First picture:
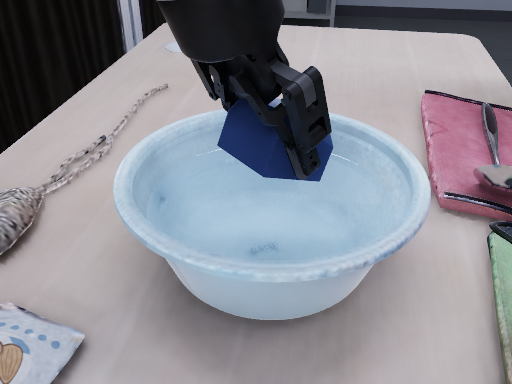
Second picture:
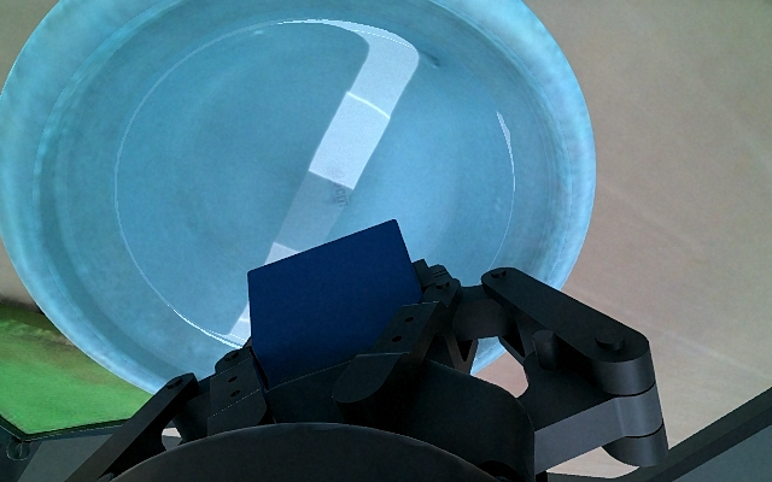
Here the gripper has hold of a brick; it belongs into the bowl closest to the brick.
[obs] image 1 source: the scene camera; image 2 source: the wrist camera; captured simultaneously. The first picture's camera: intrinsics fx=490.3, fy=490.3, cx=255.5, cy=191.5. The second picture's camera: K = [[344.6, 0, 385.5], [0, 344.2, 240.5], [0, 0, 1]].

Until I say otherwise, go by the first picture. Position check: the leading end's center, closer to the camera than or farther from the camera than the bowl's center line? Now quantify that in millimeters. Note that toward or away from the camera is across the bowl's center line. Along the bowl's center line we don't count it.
1 mm farther

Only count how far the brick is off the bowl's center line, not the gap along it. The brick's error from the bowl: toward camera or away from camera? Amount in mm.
Away from camera, 1 mm.

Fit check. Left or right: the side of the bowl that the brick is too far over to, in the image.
Left

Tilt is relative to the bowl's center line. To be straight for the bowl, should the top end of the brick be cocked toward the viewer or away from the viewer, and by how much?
Toward the viewer, 15.0°

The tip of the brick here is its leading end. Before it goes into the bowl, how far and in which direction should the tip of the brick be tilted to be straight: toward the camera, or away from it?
15.0° away from the camera
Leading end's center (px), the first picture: [268, 163]
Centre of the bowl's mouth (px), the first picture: [270, 181]
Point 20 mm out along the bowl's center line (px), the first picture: [271, 160]
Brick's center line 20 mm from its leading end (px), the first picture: [276, 141]
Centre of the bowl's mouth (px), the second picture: [337, 260]
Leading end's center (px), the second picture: [343, 277]
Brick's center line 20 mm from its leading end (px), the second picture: [352, 316]
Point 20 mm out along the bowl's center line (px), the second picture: [339, 285]
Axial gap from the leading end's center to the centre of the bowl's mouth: 16 mm
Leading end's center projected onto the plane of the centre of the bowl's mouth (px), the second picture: [341, 257]
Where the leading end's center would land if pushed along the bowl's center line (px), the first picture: [268, 180]

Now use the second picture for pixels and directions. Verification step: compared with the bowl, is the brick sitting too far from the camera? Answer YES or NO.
NO
